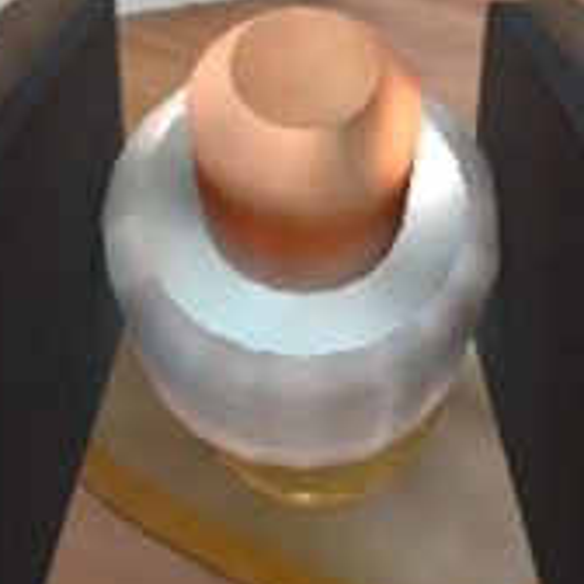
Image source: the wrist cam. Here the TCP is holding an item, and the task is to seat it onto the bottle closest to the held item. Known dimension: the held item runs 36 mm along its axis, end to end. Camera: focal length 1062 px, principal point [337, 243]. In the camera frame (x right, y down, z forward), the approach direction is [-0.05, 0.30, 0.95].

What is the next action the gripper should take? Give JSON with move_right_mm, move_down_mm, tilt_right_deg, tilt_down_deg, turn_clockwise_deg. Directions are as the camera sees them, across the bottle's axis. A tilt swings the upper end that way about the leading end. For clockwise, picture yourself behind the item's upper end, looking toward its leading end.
{"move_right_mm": 1.9, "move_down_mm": 4.4, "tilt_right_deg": 1, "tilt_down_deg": 9, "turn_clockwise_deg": 0}
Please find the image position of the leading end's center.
[303, 302]
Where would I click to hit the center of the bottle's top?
[321, 364]
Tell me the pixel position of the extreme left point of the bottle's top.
[190, 363]
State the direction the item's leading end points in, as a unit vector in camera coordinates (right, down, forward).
[-0.03, 0.45, 0.89]
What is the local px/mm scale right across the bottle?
10.3
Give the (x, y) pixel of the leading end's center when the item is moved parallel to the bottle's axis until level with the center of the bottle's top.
[301, 319]
